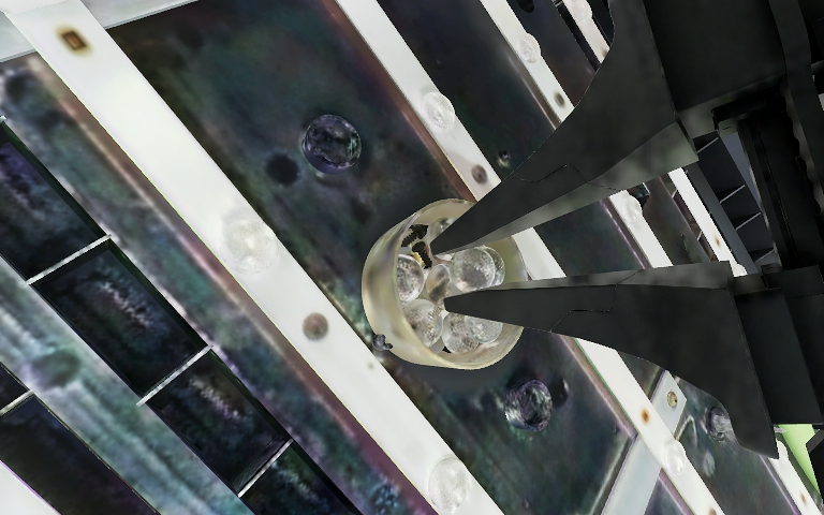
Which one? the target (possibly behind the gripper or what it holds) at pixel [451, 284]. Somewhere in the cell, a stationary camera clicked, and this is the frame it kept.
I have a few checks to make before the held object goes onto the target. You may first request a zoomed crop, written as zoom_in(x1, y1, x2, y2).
zoom_in(410, 230, 520, 340)
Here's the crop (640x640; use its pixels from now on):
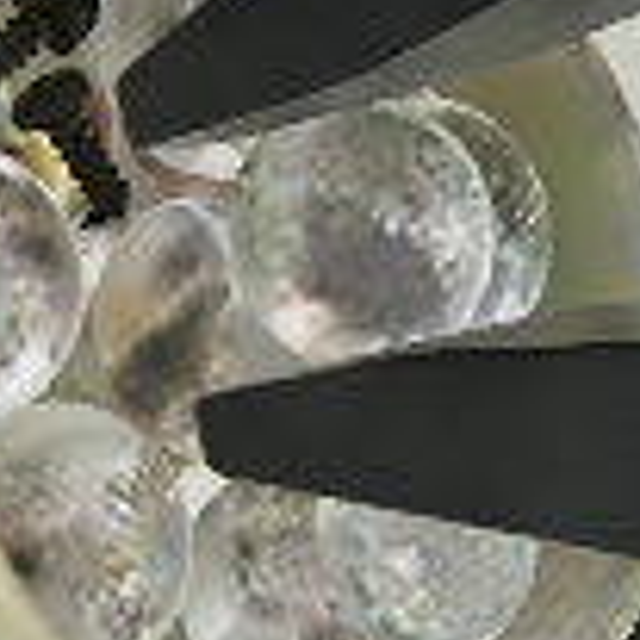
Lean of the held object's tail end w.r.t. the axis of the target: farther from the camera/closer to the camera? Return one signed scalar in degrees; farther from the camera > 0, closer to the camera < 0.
-17
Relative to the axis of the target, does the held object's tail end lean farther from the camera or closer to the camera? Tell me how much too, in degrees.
17° closer
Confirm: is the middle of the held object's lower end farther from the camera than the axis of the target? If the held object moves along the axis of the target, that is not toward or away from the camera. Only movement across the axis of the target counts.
yes
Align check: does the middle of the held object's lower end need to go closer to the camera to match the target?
yes
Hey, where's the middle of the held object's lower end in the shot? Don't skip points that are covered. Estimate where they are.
(355, 234)
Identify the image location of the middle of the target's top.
(244, 320)
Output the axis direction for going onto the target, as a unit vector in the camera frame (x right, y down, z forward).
[-0.52, 0.20, 0.83]
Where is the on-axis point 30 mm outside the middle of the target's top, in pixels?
(617, 230)
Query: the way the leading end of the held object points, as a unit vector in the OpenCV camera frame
[-0.25, 0.15, 0.96]
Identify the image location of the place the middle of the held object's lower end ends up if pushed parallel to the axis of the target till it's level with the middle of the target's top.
(265, 259)
